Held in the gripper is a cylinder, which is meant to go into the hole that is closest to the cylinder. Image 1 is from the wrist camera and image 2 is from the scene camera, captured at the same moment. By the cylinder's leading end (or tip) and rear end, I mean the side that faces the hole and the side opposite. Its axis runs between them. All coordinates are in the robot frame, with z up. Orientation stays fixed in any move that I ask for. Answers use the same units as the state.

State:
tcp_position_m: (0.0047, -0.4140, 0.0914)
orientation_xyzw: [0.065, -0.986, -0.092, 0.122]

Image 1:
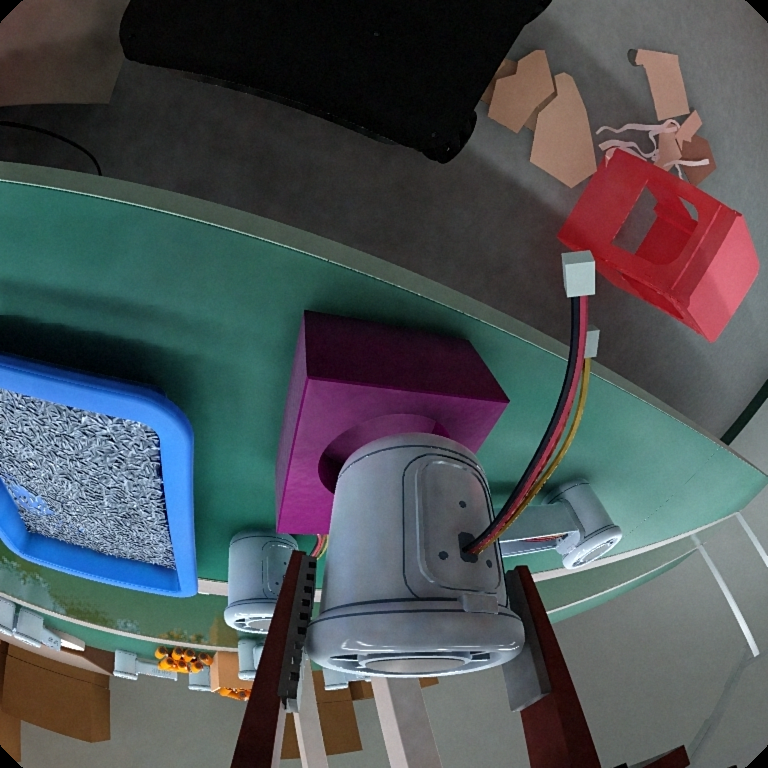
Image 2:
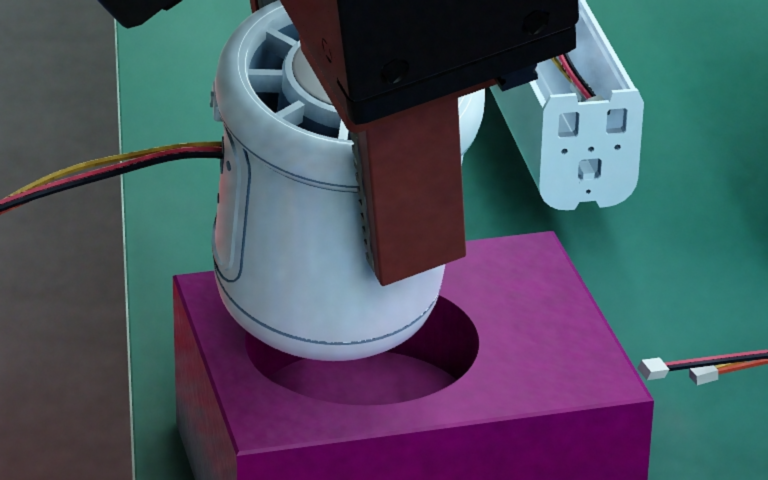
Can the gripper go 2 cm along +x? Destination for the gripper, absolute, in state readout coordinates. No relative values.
(0.0247, -0.4140, 0.0914)
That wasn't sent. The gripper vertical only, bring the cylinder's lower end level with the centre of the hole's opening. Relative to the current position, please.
(0.0000, 0.0000, -0.0126)
